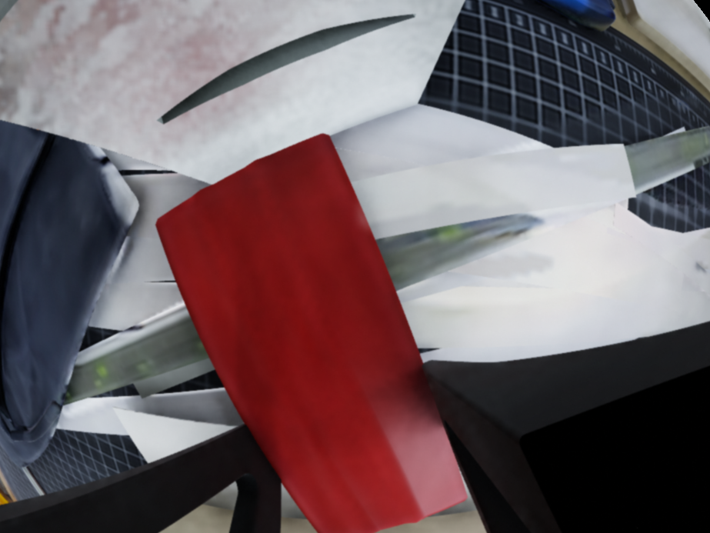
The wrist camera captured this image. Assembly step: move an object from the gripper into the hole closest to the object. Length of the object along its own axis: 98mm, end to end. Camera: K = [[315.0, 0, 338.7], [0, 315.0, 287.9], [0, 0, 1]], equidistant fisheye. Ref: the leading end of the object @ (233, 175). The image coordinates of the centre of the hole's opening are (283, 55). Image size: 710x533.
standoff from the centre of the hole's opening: 7.9 mm
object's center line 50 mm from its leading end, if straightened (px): (323, 388)
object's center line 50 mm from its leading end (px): (325, 389)
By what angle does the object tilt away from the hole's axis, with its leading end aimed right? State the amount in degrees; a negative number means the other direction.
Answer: 0
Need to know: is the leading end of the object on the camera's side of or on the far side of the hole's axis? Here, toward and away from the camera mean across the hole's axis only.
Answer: far side
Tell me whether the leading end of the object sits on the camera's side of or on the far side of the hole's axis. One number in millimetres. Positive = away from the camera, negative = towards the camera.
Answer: +23.3
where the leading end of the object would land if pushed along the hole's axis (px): (222, 145)
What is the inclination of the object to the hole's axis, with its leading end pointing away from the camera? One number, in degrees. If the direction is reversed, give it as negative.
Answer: +1
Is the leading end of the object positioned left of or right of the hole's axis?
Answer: left
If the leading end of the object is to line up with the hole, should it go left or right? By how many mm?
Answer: right, 15.9 mm
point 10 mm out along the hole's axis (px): (306, 105)
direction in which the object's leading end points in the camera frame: [-0.39, -0.92, -0.10]
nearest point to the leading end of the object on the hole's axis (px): (301, 93)
